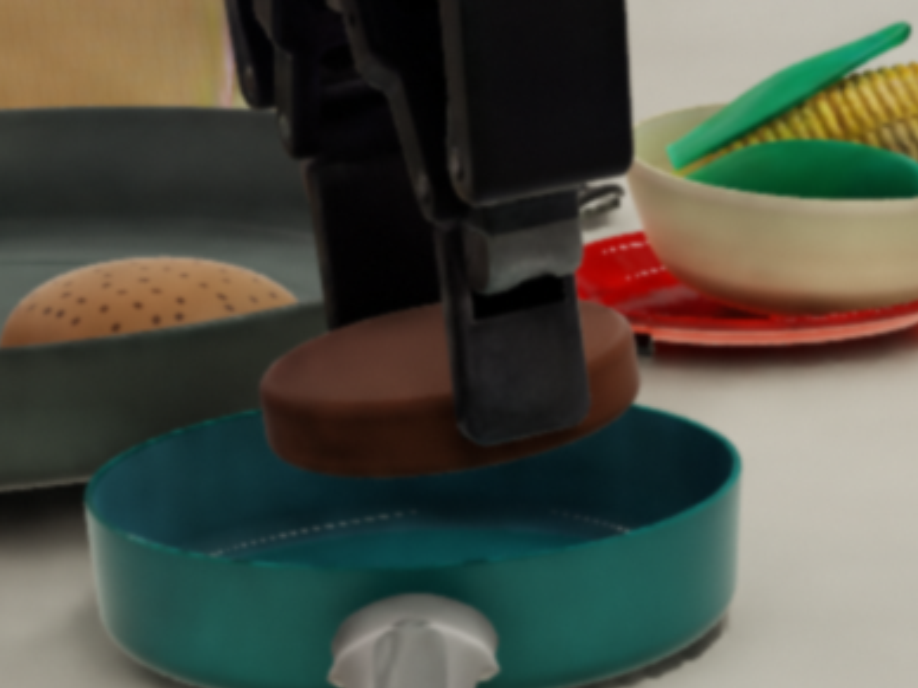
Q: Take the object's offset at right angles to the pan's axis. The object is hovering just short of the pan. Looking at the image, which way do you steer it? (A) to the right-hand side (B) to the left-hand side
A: B

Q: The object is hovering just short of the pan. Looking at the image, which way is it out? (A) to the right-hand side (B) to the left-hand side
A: A

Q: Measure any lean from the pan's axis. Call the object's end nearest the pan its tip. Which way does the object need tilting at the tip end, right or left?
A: Left
